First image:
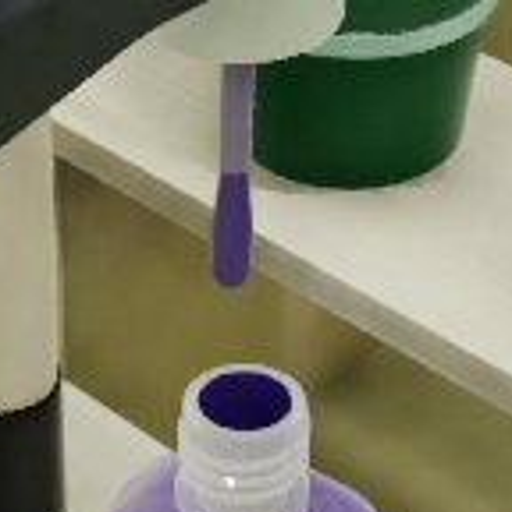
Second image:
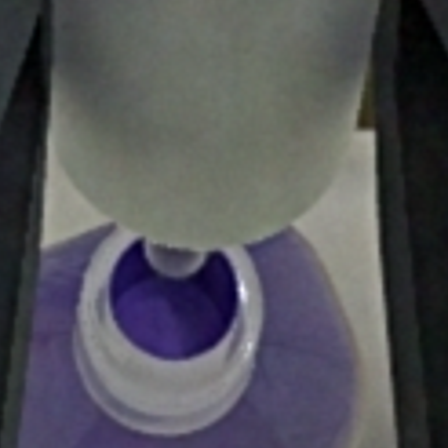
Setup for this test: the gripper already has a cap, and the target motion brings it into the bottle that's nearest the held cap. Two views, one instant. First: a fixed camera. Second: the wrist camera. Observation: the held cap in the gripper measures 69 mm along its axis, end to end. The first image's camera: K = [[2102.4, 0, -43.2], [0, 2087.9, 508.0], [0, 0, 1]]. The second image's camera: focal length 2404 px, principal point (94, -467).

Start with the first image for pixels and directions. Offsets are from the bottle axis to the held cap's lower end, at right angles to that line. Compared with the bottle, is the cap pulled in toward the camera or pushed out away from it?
Pulled in

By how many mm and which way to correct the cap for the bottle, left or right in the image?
1.7 mm right

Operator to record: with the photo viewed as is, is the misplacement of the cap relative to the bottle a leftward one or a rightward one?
Leftward

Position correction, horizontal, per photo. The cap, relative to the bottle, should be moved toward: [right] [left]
Right
